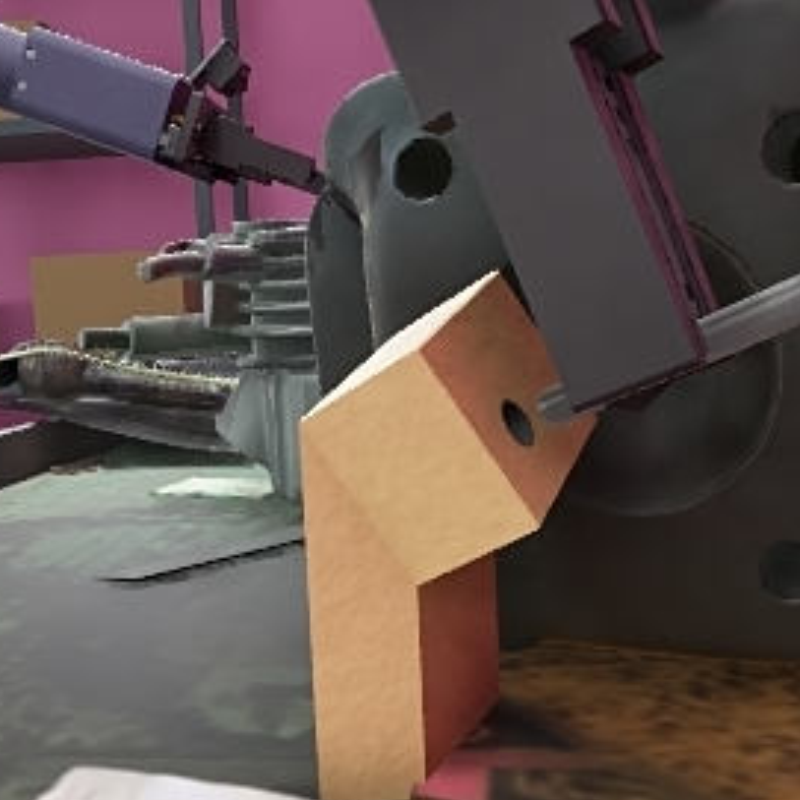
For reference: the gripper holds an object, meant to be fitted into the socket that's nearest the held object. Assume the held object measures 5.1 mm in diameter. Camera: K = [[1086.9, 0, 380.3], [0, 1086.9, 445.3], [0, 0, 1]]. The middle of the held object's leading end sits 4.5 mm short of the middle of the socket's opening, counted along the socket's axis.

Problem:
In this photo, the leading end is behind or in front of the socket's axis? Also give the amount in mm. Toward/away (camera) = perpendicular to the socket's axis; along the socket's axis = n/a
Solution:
0.3 mm in front

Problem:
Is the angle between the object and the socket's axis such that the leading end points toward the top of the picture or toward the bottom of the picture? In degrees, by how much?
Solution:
4° up

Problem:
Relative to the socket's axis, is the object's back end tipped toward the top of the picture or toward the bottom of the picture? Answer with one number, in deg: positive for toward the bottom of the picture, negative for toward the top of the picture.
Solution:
4
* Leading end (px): [546, 411]
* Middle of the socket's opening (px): [517, 423]
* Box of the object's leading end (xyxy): [535, 392, 557, 429]
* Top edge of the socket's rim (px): [506, 402]
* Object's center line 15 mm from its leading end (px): [651, 364]
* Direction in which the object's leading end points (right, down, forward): [-0.75, 0.35, 0.56]
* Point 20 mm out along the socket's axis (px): [650, 350]
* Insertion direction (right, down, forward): [-0.73, 0.42, 0.54]
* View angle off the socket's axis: 64°
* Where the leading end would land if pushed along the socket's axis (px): [518, 426]
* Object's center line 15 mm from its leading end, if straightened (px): [648, 356]
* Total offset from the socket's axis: 0.6 mm
